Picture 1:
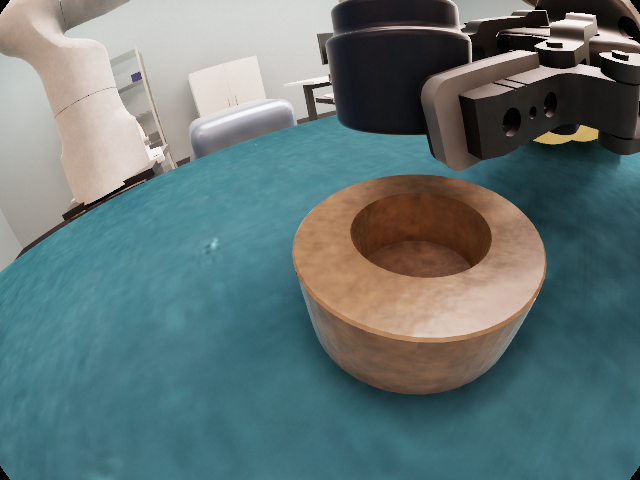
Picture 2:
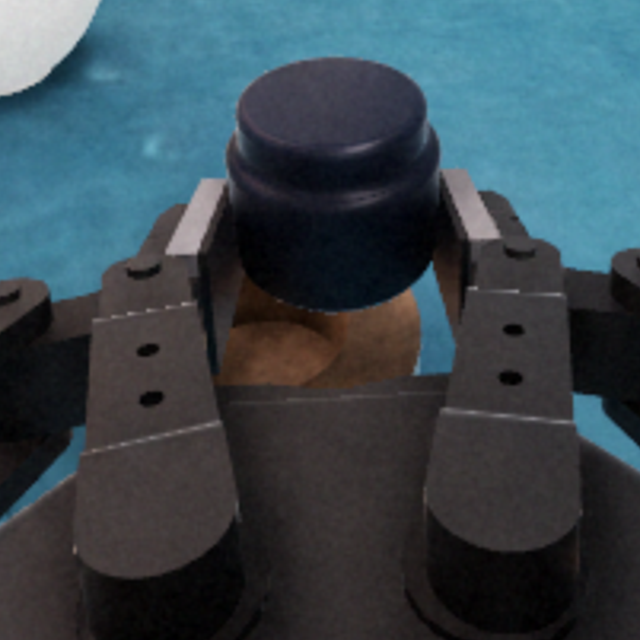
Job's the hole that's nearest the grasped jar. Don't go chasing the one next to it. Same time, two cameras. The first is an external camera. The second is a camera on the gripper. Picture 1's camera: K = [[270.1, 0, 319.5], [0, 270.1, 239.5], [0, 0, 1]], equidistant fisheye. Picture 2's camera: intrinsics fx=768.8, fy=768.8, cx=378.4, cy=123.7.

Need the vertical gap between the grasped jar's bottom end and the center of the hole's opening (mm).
26
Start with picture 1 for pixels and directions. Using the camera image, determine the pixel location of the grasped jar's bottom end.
(404, 118)
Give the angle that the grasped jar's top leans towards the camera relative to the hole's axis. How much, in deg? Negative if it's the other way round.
1
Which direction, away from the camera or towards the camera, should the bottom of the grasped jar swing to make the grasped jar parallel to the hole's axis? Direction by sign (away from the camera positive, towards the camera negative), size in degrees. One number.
-1
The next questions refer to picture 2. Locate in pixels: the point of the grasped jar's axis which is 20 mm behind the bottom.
(334, 164)
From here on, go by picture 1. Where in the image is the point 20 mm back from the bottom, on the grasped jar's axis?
(399, 52)
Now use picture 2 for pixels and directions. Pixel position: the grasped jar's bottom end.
(337, 244)
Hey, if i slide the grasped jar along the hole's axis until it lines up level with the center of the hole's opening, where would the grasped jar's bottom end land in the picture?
(338, 336)
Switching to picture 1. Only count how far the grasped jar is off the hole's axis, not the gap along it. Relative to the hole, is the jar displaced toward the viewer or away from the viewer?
Away from the viewer
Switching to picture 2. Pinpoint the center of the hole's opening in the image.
(258, 322)
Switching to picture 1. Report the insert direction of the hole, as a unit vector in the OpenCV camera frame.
[0.17, 0.80, 0.58]
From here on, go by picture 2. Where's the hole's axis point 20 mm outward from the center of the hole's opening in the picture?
(252, 254)
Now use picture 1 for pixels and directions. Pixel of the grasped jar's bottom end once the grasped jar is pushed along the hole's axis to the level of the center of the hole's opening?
(406, 195)
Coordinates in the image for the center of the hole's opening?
(421, 226)
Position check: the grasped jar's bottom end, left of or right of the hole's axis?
Left
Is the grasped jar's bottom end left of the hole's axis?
Yes
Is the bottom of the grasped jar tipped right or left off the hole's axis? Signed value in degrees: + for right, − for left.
-1
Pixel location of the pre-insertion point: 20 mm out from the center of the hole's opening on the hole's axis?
(423, 158)
